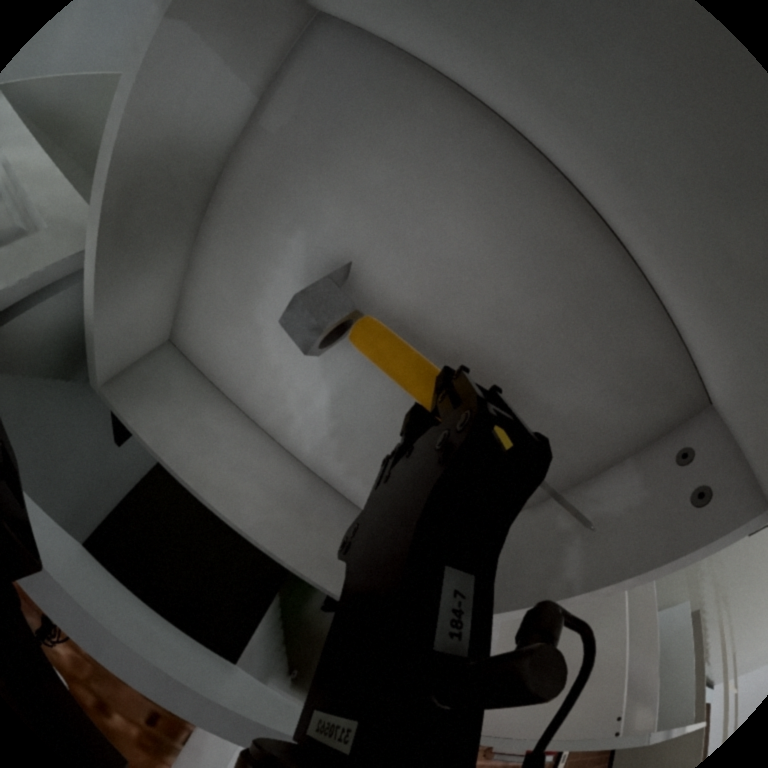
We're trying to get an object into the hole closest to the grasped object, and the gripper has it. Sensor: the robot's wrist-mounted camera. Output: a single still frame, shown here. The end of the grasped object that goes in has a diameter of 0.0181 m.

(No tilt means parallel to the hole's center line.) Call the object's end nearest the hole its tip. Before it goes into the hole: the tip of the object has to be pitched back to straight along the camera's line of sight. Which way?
Toward the lens

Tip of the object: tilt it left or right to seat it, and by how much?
Right by 10°
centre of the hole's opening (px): (336, 334)
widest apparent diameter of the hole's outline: 45 px
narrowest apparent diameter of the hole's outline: 11 px
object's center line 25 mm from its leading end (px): (394, 356)
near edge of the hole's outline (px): (331, 330)
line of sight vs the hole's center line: 75°
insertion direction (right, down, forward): [-0.64, -0.76, 0.05]
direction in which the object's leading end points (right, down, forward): [-0.76, -0.64, 0.11]
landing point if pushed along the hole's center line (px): (352, 320)
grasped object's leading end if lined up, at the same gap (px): (340, 339)
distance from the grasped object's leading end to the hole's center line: 11 mm
